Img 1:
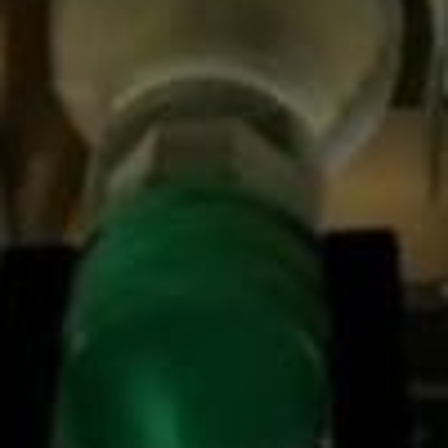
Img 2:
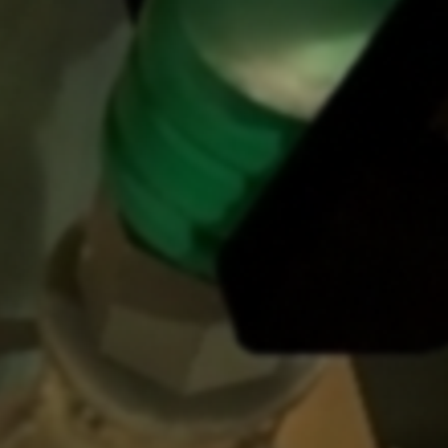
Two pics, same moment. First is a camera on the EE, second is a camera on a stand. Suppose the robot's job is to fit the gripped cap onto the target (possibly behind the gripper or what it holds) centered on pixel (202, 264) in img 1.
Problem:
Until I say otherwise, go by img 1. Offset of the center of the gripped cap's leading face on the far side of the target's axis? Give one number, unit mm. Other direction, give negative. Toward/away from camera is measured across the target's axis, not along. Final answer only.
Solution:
2
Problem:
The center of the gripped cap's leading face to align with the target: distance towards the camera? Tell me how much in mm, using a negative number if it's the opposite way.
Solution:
2
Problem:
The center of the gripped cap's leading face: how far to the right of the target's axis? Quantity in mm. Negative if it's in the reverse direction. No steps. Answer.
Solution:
1
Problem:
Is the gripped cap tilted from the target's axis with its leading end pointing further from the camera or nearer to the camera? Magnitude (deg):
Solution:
nearer, 4°
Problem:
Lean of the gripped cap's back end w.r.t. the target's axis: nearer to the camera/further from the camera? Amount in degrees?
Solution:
further, 4°
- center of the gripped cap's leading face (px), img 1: [205, 287]
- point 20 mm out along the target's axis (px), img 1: [192, 376]
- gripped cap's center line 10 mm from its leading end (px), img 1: [202, 348]
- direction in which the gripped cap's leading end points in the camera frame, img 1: [0.07, -0.61, 0.79]
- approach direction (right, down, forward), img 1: [0.08, -0.55, 0.83]
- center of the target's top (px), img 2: [226, 183]
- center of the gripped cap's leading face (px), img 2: [249, 164]
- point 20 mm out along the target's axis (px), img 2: [281, 11]
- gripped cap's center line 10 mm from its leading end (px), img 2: [284, 80]
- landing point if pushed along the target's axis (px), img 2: [245, 178]
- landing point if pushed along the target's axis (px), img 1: [206, 279]
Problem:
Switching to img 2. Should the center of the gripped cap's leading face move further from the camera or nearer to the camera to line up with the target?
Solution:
nearer
